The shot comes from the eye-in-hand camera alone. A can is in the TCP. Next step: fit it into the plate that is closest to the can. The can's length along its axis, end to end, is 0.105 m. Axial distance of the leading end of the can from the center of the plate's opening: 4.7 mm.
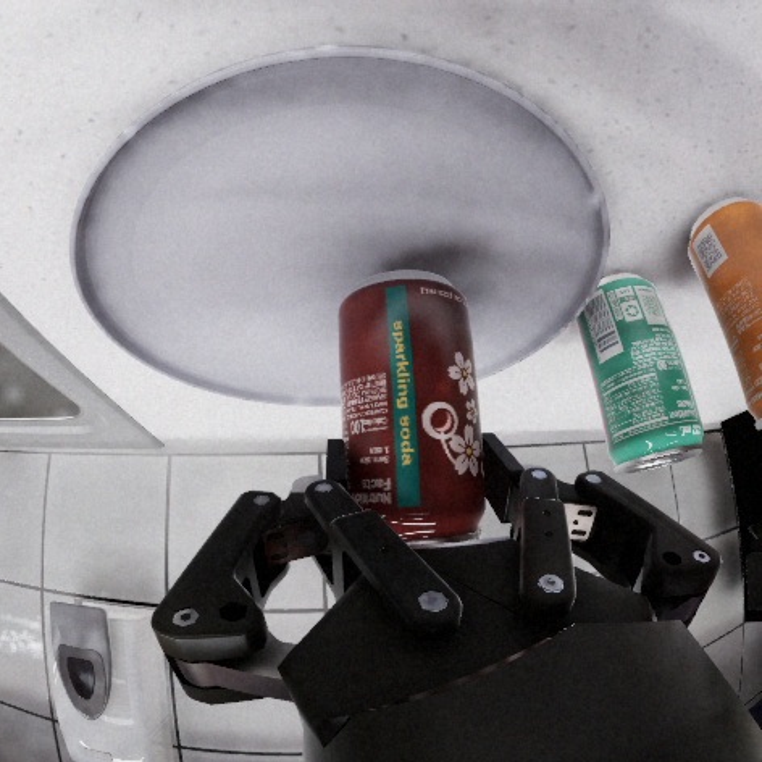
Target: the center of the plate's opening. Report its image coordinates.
x=343, y=314

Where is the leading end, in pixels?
x=401, y=293

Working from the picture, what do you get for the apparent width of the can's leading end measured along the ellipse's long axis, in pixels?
105 px

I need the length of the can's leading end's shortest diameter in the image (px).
45 px

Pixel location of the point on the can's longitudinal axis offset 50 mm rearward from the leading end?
x=409, y=403

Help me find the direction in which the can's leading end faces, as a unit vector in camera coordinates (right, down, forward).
[-0.03, -0.99, 0.16]

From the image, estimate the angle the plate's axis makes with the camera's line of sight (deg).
57°

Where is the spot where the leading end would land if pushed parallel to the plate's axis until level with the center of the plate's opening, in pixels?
x=400, y=285

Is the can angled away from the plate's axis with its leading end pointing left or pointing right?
right

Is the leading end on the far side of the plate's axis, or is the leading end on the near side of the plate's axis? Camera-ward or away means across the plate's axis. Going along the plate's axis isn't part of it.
near side

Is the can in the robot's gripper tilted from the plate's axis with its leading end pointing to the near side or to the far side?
near side
